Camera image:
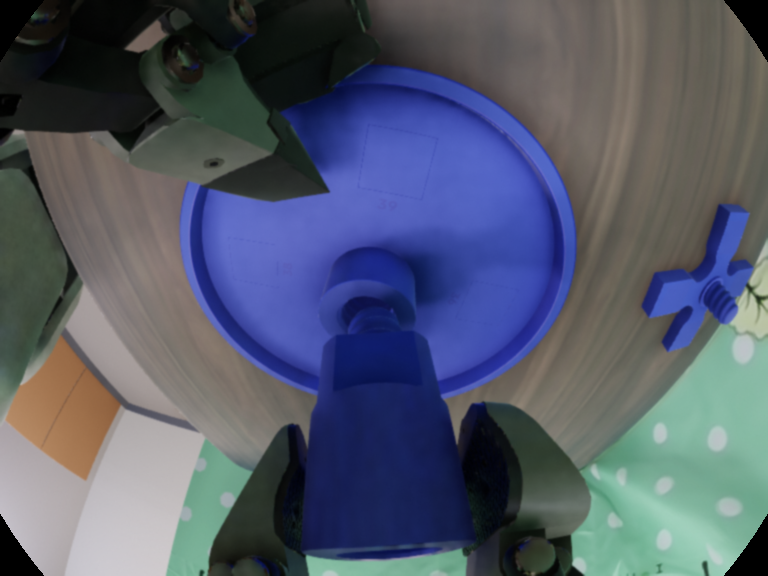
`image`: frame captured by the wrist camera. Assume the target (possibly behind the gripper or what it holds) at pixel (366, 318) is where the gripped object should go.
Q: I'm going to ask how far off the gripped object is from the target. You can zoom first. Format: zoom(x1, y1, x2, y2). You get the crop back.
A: zoom(220, 240, 520, 540)
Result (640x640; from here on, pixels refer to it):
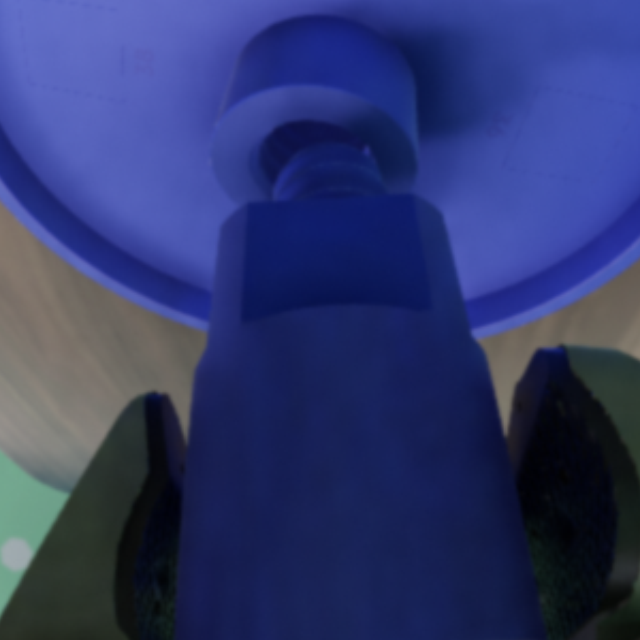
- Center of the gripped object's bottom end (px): (328, 173)
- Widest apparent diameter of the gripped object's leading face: 89 px
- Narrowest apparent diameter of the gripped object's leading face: 67 px
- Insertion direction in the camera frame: [0.05, -0.62, 0.78]
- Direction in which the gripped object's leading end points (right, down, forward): [-0.06, -0.57, 0.82]
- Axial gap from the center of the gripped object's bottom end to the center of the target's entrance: 4 mm
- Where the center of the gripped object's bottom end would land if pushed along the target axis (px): (330, 160)
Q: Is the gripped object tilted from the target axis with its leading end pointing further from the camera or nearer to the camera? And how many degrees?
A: 4° further
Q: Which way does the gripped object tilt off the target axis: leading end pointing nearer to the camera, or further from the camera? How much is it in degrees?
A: 4° further
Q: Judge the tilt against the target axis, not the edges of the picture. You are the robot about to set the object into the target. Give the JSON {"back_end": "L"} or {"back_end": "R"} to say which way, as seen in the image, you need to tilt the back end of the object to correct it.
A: {"back_end": "L"}
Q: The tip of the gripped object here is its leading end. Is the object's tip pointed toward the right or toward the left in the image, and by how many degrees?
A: Toward the left, 6°
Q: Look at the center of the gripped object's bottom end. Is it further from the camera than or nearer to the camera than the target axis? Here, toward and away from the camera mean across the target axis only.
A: Nearer
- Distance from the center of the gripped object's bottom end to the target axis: 4 mm
